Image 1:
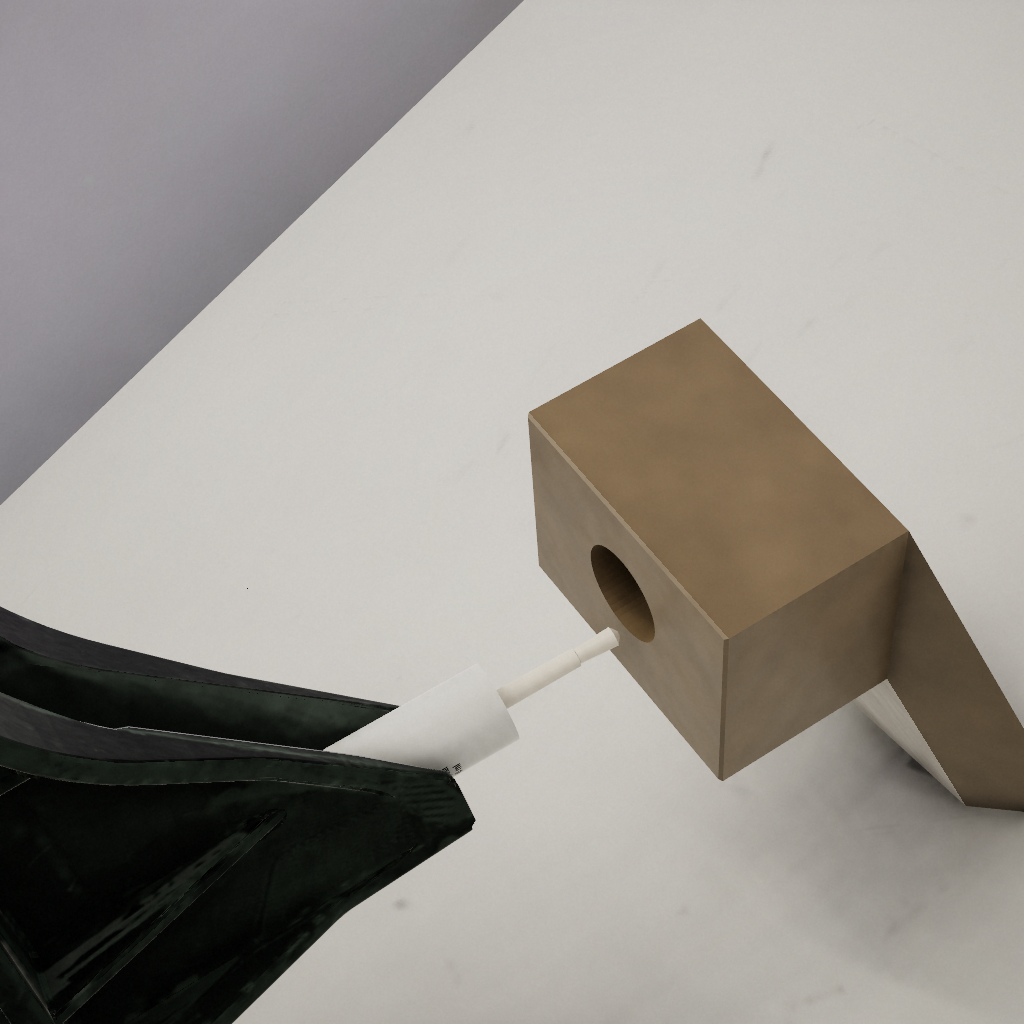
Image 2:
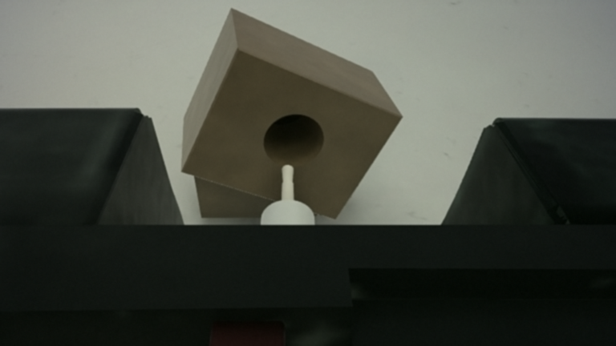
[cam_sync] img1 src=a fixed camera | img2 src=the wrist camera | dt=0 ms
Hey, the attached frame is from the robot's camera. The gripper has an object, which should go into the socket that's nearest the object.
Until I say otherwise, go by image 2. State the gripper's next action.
Tilt the object's back end 8° to the right and 2° toward the viewer, pivoting on its leading end. Move the object 4.2 mm to the right and 7.7 mm toward the viewer. Then slide it straight in.
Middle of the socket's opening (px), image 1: [622, 593]
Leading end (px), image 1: [618, 633]
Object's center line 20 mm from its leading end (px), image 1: [521, 688]
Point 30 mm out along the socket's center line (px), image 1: [479, 677]
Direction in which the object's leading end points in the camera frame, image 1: [0.87, -0.48, 0.15]
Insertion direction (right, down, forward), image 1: [0.83, -0.47, 0.29]
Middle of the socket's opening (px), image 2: [293, 141]
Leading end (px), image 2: [287, 167]
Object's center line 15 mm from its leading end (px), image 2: [287, 197]
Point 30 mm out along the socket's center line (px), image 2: [309, 196]
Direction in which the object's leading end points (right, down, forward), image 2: [-0.03, -0.62, 0.78]
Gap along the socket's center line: 2.2 mm
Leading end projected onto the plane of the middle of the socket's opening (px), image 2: [286, 163]
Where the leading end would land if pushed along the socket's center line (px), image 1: [628, 627]

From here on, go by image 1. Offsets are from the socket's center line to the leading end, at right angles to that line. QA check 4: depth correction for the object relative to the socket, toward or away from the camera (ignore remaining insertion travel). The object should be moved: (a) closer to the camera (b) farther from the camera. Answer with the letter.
a

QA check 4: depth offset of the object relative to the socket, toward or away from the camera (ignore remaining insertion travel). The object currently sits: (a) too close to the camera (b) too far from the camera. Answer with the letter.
b

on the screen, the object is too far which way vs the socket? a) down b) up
a
